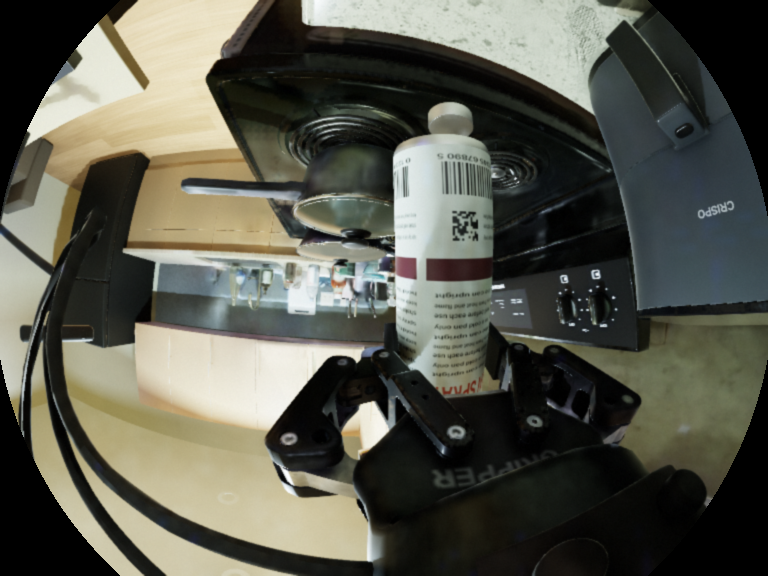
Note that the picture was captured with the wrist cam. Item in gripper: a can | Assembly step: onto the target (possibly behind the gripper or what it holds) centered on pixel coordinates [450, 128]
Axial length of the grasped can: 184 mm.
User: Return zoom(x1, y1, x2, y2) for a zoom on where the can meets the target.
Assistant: zoom(310, 10, 600, 300)
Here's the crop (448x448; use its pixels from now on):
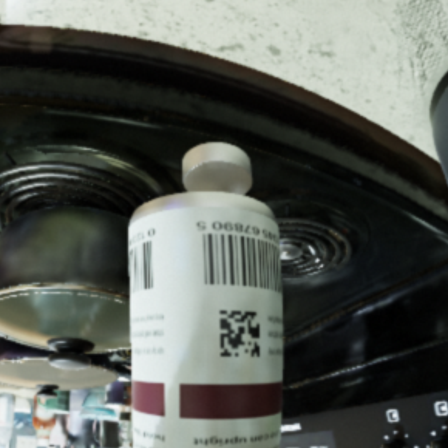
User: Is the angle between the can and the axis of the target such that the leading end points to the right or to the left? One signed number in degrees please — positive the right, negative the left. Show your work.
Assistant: Leading end at (202, 215)
50 mm back along its center line: (207, 353)
If it were straight, that would be at (204, 347)
The difference has a component of 1.7 px to the right
At about 2.99 px/mm, that's 1.7 / 2.99 = 0.6 mm
Its back end leans asin(0.6 / 50) = 1° that way, so its leading end points to the left
Final answer: -1
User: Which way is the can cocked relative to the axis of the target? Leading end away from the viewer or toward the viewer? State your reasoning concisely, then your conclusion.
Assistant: If it were straight, the can would be seen about 56° from end-on
It's seen about 72° from end-on
Its back end leans 72 - 56 = 16° away from the viewer, so its leading end points toward the viewer
Final answer: Toward
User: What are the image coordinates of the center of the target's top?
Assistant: (217, 183)
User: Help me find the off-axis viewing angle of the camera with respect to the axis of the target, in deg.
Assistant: 51
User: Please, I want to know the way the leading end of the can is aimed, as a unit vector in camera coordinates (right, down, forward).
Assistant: [-0.02, -0.98, -0.19]
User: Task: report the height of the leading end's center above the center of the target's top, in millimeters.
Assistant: 15.2
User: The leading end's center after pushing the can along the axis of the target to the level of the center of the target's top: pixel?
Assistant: (201, 183)
